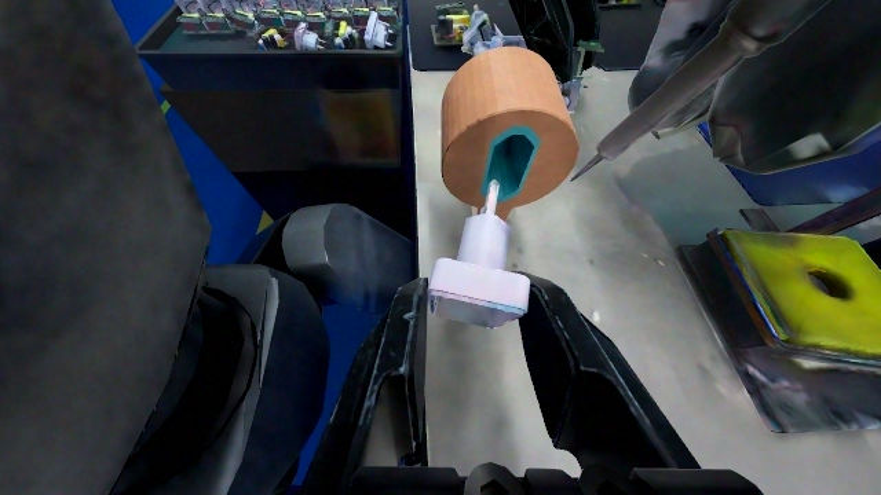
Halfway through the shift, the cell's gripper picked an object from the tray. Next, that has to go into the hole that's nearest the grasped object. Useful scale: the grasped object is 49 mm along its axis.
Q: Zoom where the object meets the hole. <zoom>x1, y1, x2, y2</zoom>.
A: <zoom>340, 50, 680, 390</zoom>
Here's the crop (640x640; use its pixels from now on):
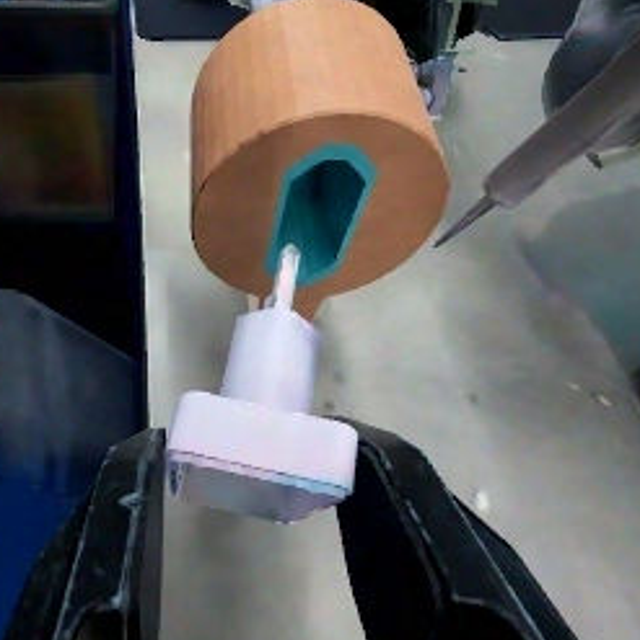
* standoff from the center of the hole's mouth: 15 mm
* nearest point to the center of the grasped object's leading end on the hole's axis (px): (322, 277)
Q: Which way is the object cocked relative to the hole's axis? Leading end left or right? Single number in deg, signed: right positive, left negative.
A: +14
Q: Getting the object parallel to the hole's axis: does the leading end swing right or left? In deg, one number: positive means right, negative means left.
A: -14
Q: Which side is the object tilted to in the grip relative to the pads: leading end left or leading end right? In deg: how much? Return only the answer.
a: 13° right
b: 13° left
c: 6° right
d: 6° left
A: a
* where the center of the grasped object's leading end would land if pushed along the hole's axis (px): (276, 222)
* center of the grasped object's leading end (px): (281, 274)
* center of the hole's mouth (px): (314, 226)
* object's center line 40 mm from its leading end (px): (249, 452)
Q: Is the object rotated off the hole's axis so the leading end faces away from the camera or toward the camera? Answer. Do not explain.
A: toward
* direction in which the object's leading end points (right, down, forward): [0.22, -0.90, 0.37]
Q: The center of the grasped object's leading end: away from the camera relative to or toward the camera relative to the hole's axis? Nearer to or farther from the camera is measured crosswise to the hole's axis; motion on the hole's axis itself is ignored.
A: toward
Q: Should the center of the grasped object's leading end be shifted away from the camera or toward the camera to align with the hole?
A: away
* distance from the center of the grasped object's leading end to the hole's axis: 9 mm
